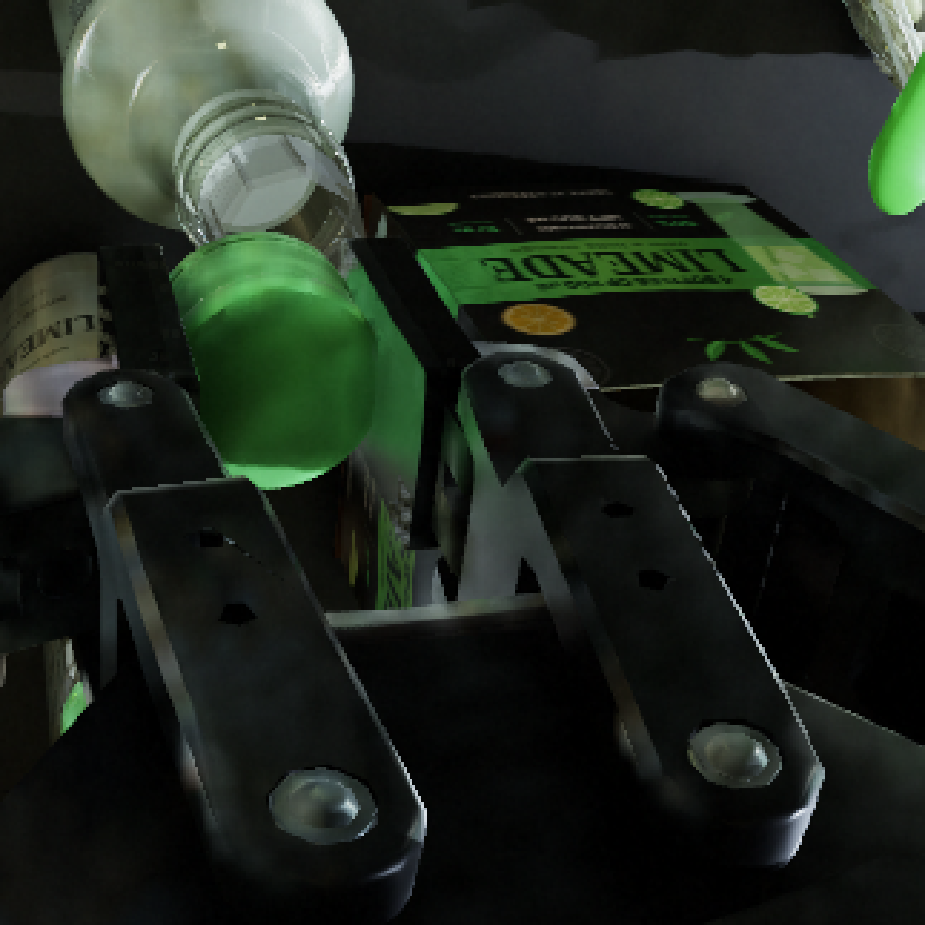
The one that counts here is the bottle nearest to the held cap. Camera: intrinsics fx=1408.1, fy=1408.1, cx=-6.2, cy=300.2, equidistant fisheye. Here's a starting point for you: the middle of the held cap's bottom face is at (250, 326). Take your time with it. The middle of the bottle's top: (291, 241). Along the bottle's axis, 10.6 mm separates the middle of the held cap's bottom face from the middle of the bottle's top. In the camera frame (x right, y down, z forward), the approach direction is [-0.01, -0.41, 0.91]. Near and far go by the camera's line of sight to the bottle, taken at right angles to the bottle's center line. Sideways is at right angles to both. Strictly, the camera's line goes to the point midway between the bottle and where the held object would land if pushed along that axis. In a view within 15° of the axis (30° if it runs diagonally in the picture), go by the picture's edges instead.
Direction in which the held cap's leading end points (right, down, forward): [-0.01, -0.41, 0.91]
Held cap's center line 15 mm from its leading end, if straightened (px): (273, 384)
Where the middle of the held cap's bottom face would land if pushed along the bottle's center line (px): (236, 291)
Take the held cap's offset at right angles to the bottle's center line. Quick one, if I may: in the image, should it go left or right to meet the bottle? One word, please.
right
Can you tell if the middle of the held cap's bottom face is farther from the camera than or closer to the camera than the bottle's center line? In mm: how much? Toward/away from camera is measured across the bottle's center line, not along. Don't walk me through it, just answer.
Farther, 3.0 mm
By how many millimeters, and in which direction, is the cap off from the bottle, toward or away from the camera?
3.0 mm away from the camera
